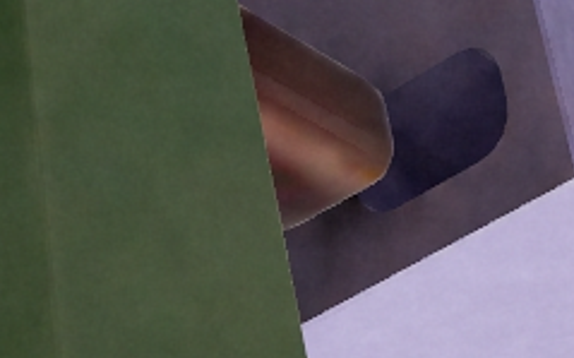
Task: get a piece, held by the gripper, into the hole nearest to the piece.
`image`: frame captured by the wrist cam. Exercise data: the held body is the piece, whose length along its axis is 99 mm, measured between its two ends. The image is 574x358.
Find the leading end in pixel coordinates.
(338, 167)
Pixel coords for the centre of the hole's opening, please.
(426, 129)
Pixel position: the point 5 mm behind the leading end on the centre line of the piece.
(301, 147)
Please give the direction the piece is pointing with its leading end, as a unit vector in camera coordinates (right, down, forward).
[0.71, 0.42, 0.57]
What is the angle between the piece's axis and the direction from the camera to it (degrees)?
46°
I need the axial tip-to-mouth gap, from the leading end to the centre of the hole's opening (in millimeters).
3.7 mm
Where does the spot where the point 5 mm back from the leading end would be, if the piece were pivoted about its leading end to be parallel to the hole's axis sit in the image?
(301, 146)
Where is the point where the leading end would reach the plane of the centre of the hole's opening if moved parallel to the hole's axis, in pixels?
(364, 183)
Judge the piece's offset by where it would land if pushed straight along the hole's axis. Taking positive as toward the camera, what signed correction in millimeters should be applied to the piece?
+3.3 mm
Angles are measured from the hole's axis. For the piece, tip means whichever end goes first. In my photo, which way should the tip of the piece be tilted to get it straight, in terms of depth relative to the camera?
Toward the camera
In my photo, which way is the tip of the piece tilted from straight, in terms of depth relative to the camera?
Away from the camera
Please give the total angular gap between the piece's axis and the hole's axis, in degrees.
2°
